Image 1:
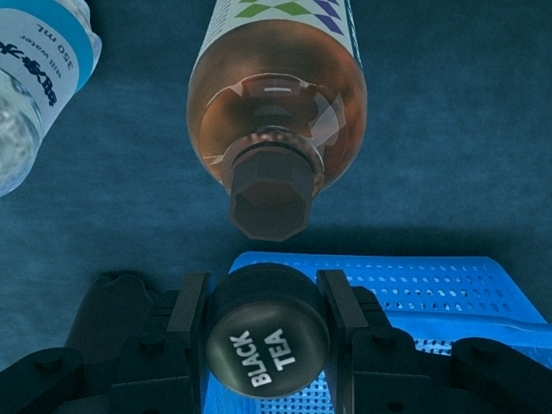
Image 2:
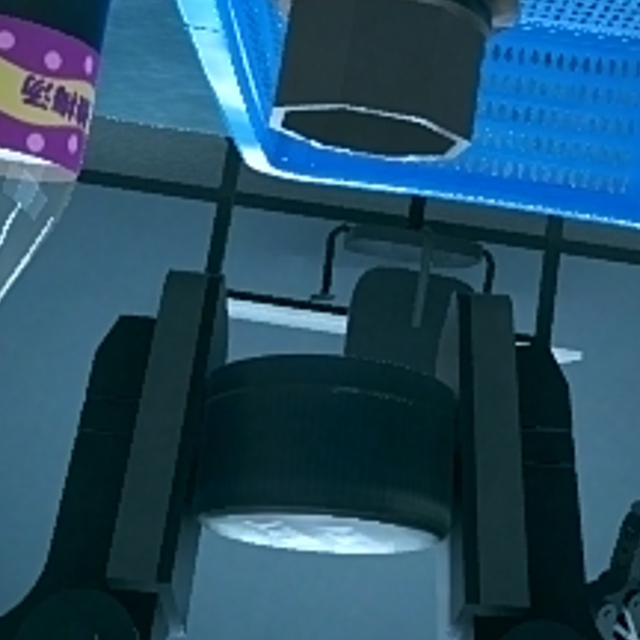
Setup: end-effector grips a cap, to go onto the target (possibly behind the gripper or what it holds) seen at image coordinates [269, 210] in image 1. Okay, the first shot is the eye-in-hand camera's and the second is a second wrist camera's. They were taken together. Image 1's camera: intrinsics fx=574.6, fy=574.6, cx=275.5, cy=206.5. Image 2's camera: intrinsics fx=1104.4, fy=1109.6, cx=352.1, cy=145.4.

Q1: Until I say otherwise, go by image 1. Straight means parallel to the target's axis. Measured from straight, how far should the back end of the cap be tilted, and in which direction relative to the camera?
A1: 16°, away from the camera
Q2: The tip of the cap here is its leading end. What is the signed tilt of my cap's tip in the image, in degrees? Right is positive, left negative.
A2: -3°
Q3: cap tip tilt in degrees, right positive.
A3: -3
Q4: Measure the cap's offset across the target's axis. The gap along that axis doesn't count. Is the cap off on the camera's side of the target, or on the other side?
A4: the other side
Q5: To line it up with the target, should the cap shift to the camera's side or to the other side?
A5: the camera's side
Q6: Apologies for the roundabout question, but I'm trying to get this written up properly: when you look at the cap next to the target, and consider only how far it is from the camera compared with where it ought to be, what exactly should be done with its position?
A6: Move it closer to the camera
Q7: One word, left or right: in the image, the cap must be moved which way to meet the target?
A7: left
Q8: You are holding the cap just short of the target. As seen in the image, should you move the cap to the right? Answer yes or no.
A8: No
